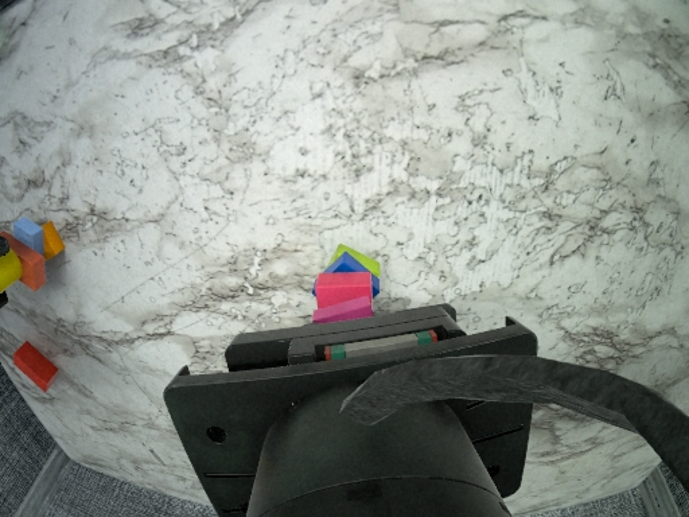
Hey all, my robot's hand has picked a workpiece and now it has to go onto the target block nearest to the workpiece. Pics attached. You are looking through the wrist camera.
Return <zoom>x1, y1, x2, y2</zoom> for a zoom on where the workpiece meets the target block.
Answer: <zoom>290, 230, 430, 370</zoom>
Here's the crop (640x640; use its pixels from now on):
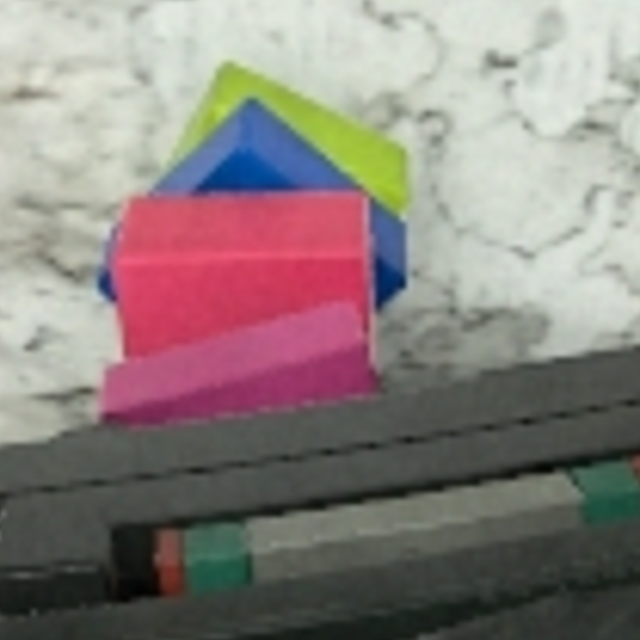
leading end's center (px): [261, 446]
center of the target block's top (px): [246, 357]
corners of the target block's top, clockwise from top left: [107, 256], [368, 251], [375, 451], [135, 453]
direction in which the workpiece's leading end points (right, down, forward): [-0.05, -0.23, 0.97]

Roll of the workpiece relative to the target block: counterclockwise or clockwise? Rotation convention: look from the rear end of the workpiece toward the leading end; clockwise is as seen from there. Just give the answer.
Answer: counterclockwise

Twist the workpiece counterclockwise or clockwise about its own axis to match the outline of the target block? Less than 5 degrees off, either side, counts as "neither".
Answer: clockwise

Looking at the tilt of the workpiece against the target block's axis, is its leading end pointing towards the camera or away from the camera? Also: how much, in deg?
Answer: away, 15.0 degrees

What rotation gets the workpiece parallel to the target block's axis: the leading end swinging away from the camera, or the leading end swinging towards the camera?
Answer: towards

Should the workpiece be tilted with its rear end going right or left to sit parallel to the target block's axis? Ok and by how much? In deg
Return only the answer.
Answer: left, 5.5 degrees

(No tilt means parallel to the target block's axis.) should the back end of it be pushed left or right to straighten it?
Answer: left

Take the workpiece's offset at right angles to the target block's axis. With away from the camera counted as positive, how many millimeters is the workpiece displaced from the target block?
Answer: 3.8 mm

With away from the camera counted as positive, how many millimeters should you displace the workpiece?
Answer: -3.8 mm
